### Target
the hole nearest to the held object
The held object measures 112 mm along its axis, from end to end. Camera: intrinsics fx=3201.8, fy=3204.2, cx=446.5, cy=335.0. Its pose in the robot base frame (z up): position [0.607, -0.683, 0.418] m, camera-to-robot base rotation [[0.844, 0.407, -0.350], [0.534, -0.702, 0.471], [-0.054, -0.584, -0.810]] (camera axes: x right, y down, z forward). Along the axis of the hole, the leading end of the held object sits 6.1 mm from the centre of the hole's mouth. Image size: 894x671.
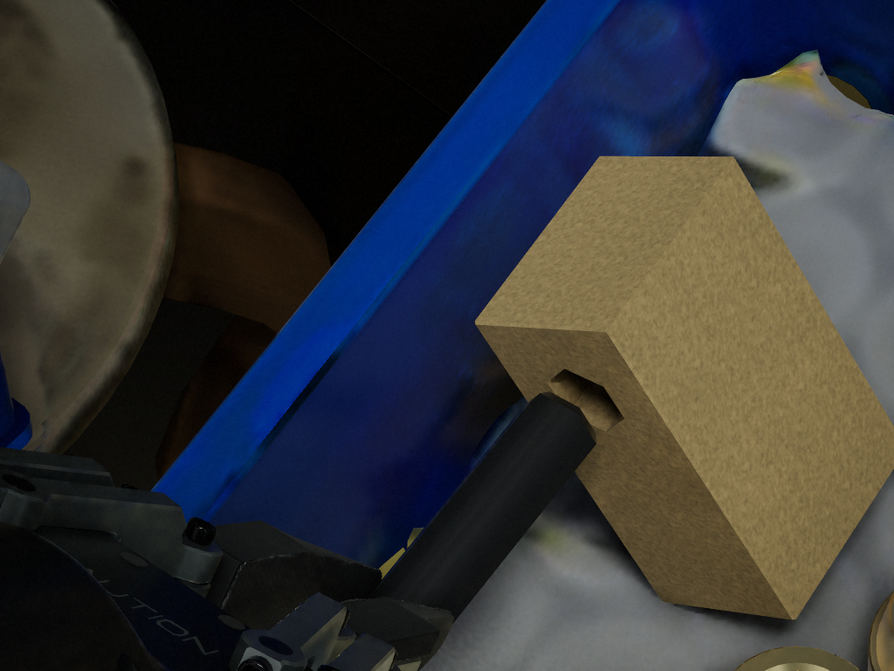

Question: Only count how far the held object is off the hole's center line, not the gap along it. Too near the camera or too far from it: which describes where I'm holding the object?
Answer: Too near the camera.
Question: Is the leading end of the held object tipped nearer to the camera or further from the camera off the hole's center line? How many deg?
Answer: Nearer, 2°
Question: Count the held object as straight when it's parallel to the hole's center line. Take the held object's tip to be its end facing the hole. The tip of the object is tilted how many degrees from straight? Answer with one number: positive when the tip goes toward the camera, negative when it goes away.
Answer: +2°
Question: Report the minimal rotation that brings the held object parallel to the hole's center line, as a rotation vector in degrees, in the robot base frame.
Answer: [-1, 0, 3]
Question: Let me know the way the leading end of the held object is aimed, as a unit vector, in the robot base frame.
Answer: [0.06, 1.00, 0.02]
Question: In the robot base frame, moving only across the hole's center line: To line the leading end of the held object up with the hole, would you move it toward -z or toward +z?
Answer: -z
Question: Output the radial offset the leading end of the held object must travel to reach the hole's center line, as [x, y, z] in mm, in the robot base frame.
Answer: [0.7, 0.0, -1.4]
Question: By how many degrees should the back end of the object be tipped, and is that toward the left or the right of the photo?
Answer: 3°, toward the right.
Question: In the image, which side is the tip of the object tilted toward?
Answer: Right
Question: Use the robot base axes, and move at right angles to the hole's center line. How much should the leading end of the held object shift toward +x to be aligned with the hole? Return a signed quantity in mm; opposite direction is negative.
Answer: +1
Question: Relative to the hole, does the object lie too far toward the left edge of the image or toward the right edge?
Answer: It lies too far toward the left edge.
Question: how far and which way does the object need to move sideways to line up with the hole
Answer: 1 mm right
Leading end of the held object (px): (566, 416)
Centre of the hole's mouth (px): (585, 400)
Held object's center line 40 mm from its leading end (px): (446, 565)
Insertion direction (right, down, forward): [0.53, -0.70, 0.47]
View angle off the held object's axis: 64°
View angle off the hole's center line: 61°
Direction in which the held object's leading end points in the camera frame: [0.58, -0.69, 0.43]
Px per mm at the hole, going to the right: 5.1
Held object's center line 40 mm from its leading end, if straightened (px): (456, 568)
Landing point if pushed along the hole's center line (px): (582, 394)
